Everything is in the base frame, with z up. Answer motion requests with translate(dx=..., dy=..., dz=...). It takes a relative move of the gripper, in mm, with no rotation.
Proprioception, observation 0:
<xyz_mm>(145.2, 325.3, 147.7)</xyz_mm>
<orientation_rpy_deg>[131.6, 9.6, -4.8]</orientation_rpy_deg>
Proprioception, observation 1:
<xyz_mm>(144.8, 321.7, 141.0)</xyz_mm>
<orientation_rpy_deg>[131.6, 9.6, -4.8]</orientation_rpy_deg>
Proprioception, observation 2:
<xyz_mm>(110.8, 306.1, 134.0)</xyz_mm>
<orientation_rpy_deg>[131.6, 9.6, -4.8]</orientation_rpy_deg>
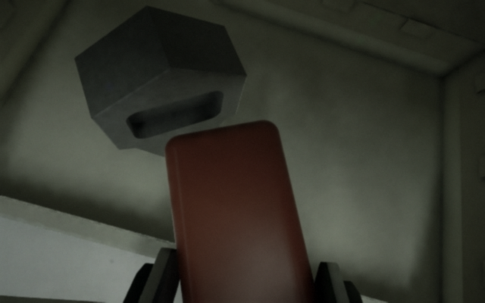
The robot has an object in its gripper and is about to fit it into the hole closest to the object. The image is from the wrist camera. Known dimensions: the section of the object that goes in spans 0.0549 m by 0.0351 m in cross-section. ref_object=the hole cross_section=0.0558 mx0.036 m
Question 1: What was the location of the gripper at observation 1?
(144.8, 321.7, 141.0)
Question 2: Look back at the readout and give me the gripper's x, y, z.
(110.8, 306.1, 134.0)
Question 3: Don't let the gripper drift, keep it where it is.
translate(dx=0.0, dy=0.0, dz=0.0)
